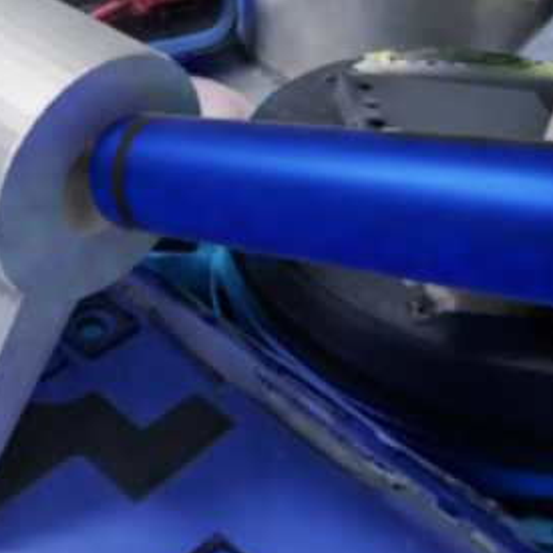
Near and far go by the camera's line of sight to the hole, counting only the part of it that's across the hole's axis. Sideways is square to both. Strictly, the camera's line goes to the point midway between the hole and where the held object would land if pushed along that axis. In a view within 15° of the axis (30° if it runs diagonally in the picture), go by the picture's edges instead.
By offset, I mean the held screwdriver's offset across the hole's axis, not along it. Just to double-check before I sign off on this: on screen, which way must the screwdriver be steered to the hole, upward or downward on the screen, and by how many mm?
Downward, 2.7 mm
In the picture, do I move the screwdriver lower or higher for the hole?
Move it lower in the picture.
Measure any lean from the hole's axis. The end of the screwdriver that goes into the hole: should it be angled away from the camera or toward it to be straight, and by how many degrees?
Toward the camera, 9.2°
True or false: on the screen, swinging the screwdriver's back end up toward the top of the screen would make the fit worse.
True
